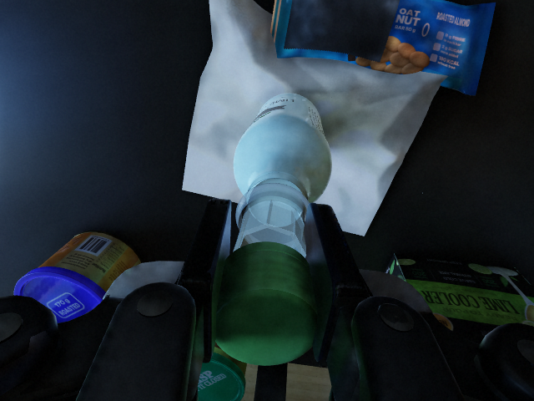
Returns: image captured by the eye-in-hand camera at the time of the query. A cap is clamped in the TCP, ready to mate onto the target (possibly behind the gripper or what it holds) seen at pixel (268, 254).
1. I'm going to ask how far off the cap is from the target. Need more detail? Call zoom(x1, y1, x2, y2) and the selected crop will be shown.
zoom(170, 140, 370, 340)
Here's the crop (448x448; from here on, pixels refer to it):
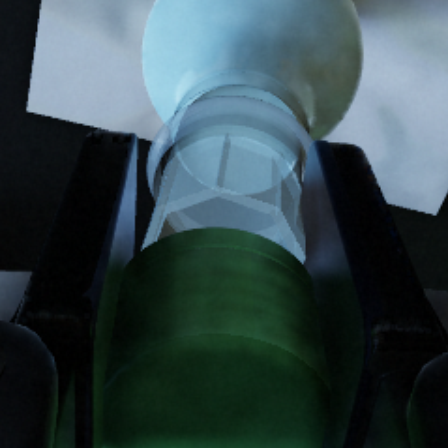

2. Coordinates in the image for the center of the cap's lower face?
(214, 312)

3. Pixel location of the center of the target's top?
(221, 257)

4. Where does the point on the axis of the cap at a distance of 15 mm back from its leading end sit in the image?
(214, 412)

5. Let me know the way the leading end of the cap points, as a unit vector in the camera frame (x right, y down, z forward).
[0.00, -0.45, 0.89]

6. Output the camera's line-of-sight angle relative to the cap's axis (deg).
41.9°

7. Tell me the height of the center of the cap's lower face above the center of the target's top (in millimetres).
3.8 mm

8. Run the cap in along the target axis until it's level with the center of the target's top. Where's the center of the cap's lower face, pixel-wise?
(217, 292)

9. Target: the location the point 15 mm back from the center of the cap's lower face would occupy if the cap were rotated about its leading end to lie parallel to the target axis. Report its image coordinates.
(199, 413)

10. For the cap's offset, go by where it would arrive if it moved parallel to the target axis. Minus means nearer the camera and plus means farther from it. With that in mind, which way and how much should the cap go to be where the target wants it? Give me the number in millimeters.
-5.7 mm

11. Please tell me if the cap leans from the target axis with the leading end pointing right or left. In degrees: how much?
Left, 5.6°
